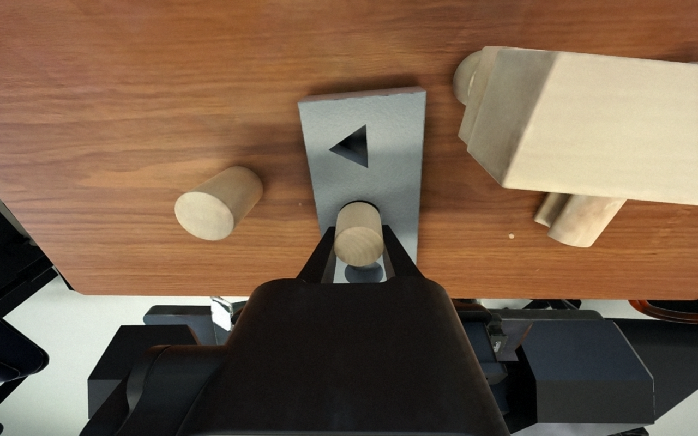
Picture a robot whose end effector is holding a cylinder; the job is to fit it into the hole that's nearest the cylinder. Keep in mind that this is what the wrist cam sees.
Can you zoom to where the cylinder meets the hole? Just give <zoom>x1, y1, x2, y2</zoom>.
<zoom>300, 150, 410, 260</zoom>
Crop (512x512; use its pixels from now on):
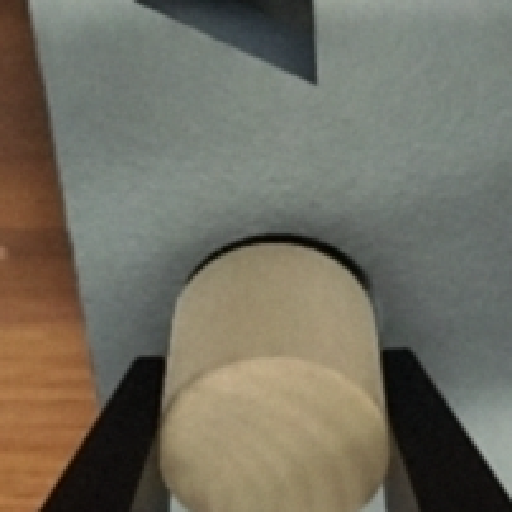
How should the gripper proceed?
Move the cylinder 2.5 mm to the far side. Then push it straight in.
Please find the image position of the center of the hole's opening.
[277, 324]
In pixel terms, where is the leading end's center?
[273, 329]
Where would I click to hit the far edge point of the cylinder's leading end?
[272, 411]
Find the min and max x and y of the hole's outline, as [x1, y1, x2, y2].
[174, 234, 381, 408]
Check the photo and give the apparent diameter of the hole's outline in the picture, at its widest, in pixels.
207
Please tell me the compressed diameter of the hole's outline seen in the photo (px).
174
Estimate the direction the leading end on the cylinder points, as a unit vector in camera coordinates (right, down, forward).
[0.03, -0.53, 0.85]
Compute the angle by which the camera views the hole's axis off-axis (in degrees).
33
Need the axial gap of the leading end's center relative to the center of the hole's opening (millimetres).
5.1
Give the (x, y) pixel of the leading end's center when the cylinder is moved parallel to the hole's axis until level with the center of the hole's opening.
[274, 310]
